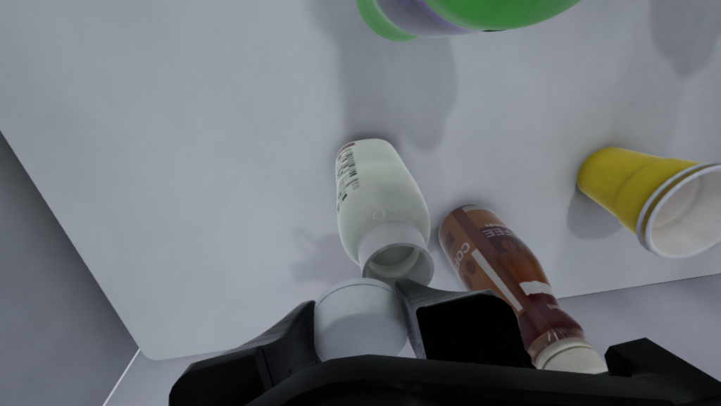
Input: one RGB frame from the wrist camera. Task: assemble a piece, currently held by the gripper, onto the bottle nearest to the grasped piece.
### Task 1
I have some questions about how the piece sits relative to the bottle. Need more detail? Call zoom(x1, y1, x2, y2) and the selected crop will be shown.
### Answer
zoom(180, 106, 480, 406)
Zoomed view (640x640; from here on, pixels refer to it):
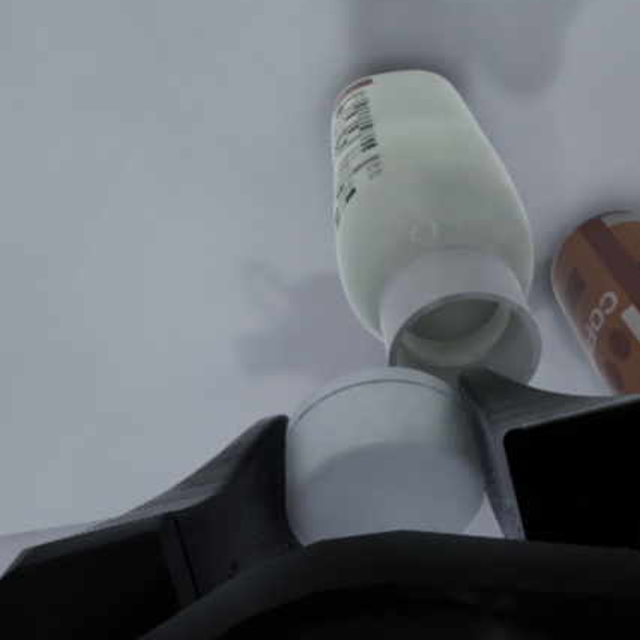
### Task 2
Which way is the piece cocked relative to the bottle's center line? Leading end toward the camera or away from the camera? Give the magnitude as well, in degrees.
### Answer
Toward, 3.7°
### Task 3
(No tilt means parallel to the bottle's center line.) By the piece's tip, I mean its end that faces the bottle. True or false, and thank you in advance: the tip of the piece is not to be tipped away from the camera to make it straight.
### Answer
False
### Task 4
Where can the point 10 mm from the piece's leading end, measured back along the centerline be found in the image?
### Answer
(383, 475)
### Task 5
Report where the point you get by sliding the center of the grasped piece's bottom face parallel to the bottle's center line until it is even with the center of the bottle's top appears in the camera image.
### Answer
(375, 412)
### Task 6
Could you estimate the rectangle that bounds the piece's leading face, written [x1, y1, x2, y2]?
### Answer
[286, 367, 468, 496]
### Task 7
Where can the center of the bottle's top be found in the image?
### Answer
(465, 357)
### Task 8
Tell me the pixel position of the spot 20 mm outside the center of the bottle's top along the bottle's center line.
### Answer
(486, 425)
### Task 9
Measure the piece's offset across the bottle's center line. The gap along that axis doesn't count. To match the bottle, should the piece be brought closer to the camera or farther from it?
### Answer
Closer
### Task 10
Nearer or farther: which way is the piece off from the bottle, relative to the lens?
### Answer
Farther
